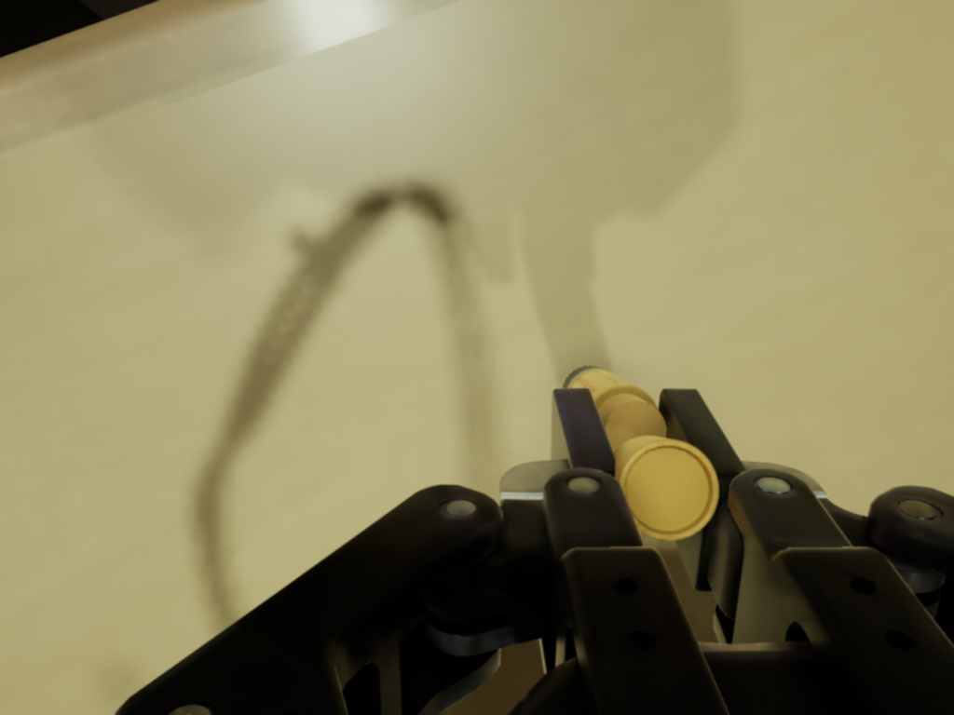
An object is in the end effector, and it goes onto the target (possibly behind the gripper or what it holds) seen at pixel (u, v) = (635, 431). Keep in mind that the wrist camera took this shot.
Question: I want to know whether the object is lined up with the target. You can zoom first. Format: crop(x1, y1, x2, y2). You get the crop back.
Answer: crop(520, 350, 720, 550)
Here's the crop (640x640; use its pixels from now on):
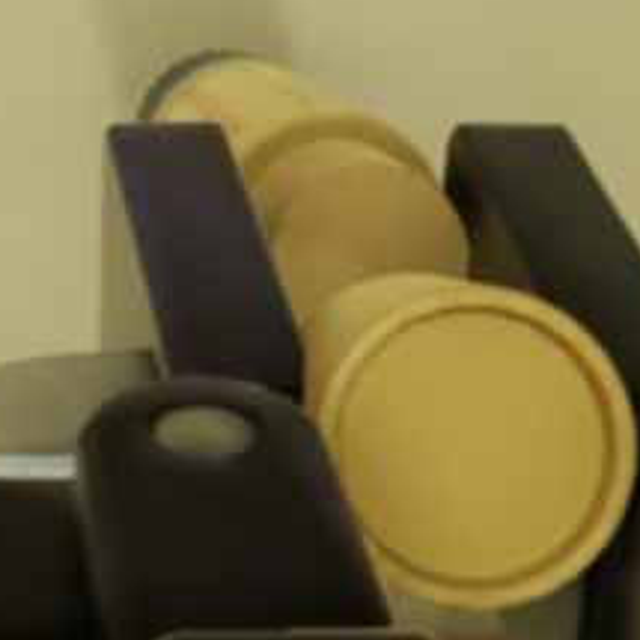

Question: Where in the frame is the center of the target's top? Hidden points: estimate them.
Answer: (370, 260)

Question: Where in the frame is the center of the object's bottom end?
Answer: (410, 418)

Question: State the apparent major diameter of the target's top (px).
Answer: 198

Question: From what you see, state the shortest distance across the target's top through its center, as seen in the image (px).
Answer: 190

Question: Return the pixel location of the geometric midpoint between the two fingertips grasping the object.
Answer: (323, 270)

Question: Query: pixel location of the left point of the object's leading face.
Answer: (265, 418)

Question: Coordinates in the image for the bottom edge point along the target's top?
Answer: (369, 358)

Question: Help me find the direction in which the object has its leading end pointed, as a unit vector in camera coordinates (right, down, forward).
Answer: [-0.01, 0.05, 1.00]

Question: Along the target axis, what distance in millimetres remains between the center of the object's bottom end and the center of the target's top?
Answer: Hard to tell from nearly end-on: roughly 13 to 30 mm. A look from the side would help.

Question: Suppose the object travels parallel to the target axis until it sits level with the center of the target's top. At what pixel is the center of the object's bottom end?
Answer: (353, 357)

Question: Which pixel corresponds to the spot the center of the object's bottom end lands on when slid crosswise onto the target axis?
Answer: (430, 310)

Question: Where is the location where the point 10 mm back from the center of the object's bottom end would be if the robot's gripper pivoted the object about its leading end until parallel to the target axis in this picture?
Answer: (452, 462)

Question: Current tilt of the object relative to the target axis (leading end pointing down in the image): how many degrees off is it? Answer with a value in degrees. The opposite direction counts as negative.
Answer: 7

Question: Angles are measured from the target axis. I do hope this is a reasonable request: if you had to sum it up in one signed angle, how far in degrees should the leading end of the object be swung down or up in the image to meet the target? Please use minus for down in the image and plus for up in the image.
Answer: +7°

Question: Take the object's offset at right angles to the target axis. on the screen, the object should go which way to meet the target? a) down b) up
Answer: b

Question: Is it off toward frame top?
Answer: No
